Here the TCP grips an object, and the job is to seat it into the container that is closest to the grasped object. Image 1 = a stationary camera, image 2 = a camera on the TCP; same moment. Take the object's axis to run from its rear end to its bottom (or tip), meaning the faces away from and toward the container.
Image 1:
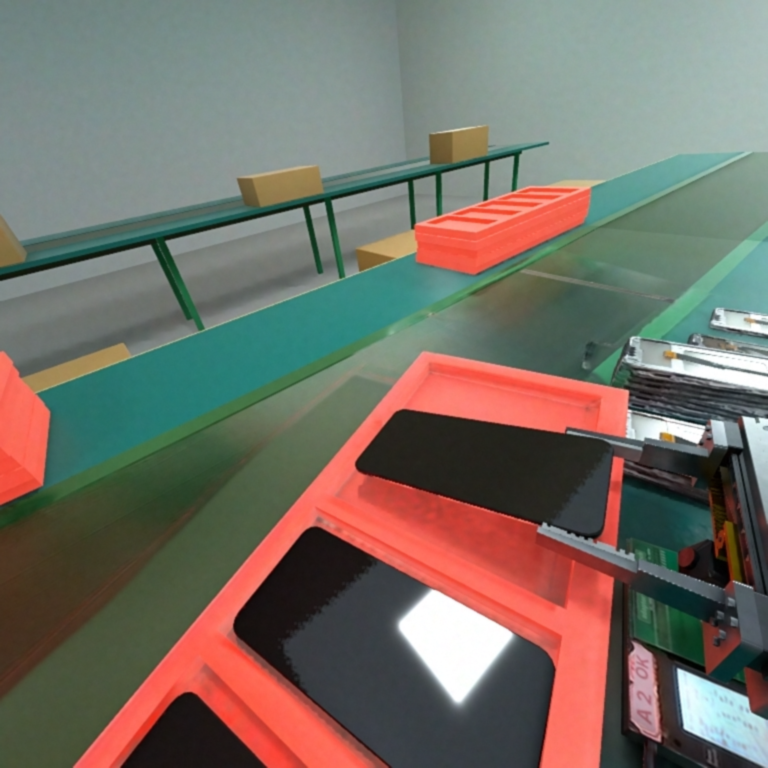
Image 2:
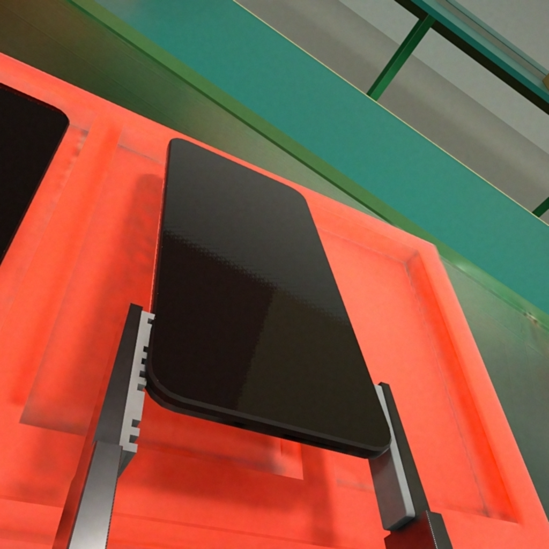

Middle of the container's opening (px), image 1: [450, 489]
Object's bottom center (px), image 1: [472, 461]
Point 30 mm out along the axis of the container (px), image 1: [449, 461]
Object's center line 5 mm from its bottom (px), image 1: [471, 456]
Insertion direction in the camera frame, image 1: [0.12, 0.81, 0.58]
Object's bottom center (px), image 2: [248, 264]
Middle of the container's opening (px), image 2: [194, 266]
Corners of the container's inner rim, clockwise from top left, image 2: [123, 121], [278, 192], [301, 486], [17, 422]
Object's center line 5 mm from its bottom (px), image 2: [254, 255]
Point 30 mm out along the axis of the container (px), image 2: [225, 216]
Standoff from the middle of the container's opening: 20.0 mm
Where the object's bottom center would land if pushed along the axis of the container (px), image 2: [226, 296]
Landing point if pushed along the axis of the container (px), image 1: [471, 479]
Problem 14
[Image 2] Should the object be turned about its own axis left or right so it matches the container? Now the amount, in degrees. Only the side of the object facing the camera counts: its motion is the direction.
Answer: 0 deg
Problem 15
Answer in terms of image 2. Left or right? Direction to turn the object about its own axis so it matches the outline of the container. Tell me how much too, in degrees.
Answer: 0 deg
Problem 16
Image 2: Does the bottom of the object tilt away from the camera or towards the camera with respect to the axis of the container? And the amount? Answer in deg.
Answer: 8 deg towards
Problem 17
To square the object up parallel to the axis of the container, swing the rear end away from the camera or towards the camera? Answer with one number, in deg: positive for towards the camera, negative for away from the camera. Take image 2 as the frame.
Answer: 8
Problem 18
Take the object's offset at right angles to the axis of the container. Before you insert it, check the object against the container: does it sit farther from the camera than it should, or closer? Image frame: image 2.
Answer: Closer
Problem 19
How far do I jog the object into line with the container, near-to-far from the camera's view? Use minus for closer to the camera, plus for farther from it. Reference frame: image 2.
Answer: +4.7 mm
